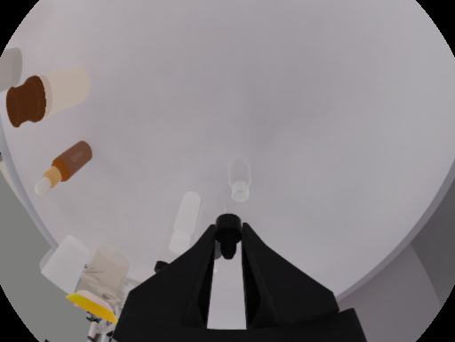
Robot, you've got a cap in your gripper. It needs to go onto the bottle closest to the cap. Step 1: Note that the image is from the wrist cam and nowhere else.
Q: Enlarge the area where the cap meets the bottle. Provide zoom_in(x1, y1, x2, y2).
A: zoom_in(160, 170, 270, 280)
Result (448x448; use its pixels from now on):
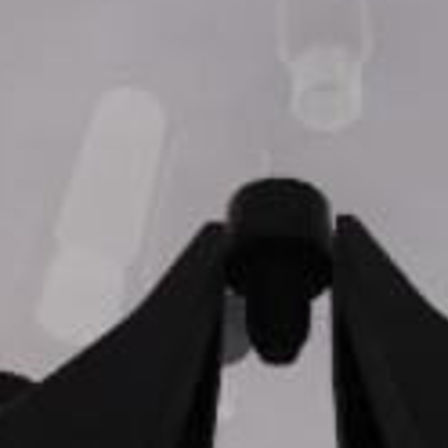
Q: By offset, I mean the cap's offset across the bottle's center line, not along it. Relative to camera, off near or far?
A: Far
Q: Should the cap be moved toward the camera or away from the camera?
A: toward the camera
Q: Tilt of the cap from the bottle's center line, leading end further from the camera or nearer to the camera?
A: Further
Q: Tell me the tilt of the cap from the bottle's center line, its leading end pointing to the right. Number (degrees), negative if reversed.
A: -1
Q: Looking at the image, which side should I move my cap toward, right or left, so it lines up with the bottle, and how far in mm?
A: Right, 8.7 mm
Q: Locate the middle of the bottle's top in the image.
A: (326, 103)
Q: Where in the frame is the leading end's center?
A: (278, 215)
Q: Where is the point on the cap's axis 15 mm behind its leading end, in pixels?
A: (277, 282)
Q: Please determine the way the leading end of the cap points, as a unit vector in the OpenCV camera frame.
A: [0.02, -0.48, 0.88]
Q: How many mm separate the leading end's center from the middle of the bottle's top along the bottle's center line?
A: 21.6 mm
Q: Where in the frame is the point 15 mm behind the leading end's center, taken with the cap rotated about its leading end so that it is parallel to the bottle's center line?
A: (275, 285)
